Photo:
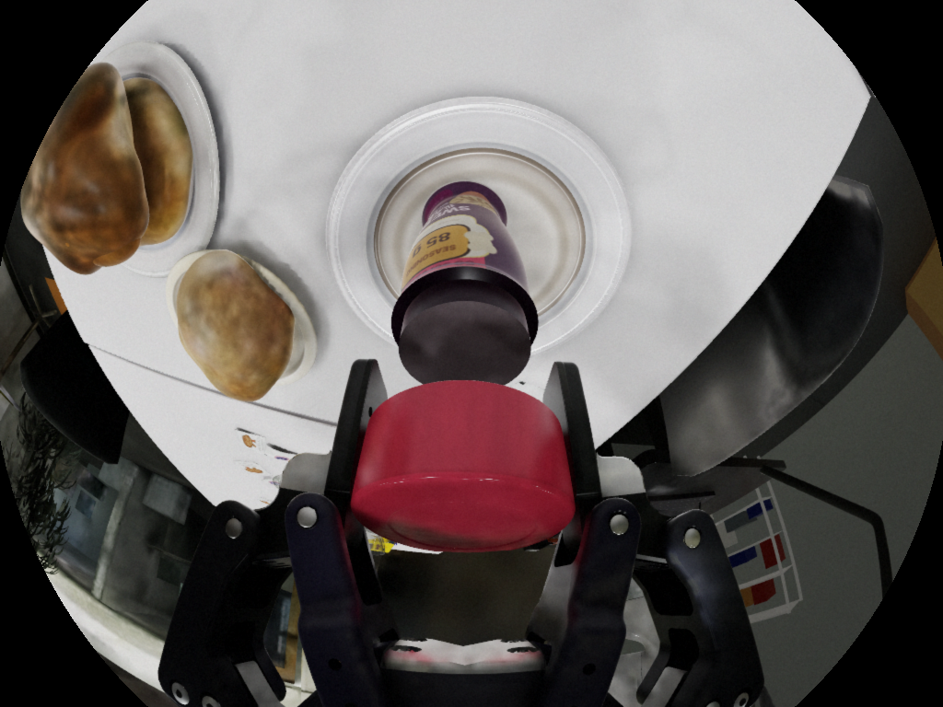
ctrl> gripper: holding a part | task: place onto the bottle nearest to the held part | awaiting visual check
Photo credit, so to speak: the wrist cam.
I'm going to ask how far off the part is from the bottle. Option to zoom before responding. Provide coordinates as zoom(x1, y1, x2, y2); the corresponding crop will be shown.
zoom(190, 190, 600, 600)
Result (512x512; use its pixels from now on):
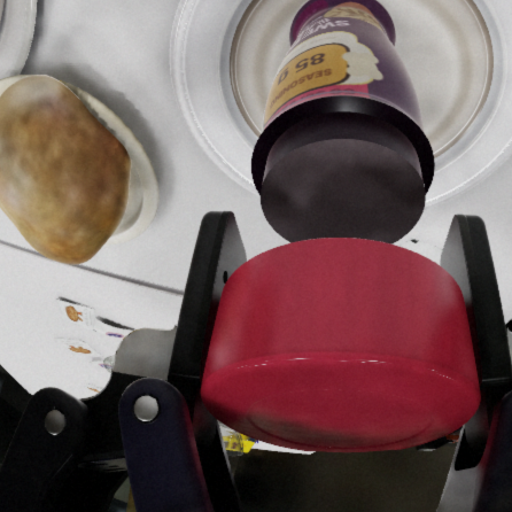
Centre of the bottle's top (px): [343, 205]
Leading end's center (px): [342, 321]
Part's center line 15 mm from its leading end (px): [340, 388]
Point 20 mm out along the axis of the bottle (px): [343, 270]
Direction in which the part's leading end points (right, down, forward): [0.01, -0.65, 0.76]
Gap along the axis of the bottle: 32.7 mm
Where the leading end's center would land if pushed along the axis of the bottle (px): [341, 205]
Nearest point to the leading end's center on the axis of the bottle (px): [343, 321]
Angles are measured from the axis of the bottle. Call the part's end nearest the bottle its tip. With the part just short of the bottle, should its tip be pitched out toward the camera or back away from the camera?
Out toward the camera
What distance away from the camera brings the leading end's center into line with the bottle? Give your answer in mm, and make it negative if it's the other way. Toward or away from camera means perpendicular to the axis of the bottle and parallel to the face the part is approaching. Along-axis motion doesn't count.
0.0
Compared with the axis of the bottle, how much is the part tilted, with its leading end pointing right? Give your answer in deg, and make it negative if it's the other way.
1
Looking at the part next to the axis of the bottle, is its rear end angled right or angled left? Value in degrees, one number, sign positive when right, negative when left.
-1
